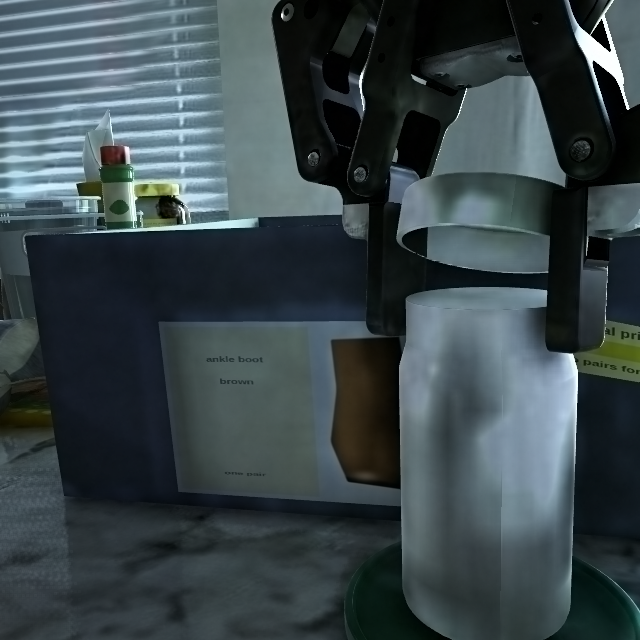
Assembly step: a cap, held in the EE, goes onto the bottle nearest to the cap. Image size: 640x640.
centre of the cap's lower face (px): [487, 251]
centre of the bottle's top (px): [485, 296]
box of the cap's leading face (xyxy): [396, 223, 585, 273]
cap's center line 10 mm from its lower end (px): [492, 215]
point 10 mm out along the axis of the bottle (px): [486, 260]
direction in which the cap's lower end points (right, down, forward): [-0.17, 0.98, -0.11]
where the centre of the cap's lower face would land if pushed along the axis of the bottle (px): [487, 296]

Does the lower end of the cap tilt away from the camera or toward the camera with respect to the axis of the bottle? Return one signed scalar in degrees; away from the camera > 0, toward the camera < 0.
-19

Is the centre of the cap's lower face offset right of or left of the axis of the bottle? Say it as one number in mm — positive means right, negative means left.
0

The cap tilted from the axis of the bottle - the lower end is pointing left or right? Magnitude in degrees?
left, 7°

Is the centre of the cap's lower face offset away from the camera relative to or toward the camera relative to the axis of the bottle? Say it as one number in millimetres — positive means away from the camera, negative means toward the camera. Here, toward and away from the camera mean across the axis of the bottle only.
0
